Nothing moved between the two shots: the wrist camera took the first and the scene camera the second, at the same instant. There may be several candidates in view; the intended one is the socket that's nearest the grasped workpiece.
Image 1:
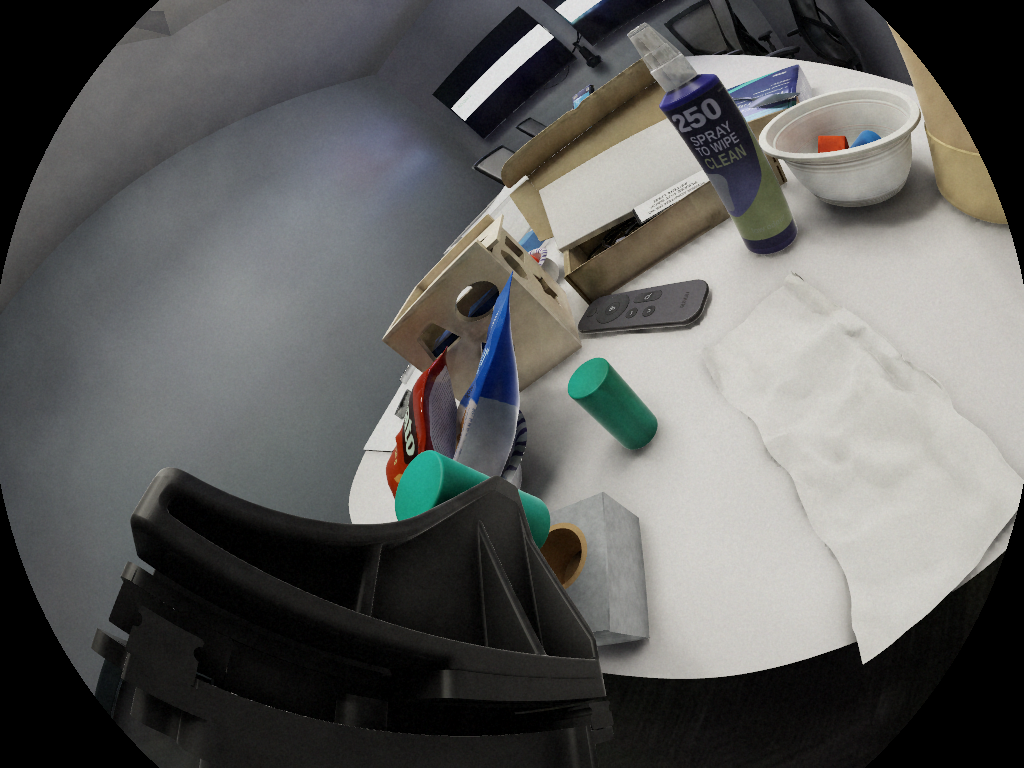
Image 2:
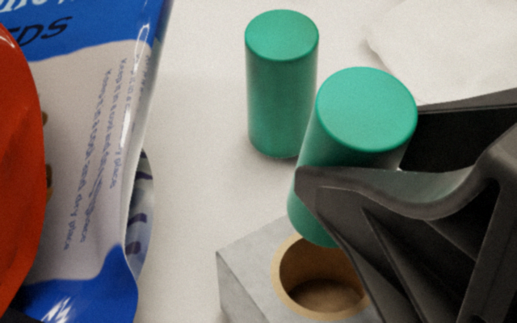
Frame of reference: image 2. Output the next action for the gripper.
Swing the grasped workpiece's rear end 8° left and 7° away from the camera, pivoting on its leading end. Move the grasped workpiece 7 mm towards the camera. Then slide it straight in.
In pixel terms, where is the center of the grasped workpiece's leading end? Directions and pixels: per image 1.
[525, 527]
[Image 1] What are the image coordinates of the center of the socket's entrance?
[554, 558]
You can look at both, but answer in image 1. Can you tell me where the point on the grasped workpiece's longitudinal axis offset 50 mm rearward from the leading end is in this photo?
[437, 496]
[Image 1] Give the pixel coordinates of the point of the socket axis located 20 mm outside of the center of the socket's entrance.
[527, 545]
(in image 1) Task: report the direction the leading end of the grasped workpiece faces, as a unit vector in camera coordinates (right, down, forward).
[0.66, 0.47, 0.58]
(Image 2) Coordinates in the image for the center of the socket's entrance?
[325, 271]
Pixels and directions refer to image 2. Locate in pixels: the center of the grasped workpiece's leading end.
[329, 209]
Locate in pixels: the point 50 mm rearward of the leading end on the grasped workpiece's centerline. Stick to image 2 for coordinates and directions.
[359, 126]
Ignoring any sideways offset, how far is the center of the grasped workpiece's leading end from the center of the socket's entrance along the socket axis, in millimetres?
27 mm
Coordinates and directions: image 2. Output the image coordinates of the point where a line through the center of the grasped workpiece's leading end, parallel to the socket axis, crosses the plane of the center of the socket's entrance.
[326, 254]
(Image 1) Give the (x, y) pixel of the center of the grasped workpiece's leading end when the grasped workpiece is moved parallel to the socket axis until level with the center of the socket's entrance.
[561, 545]
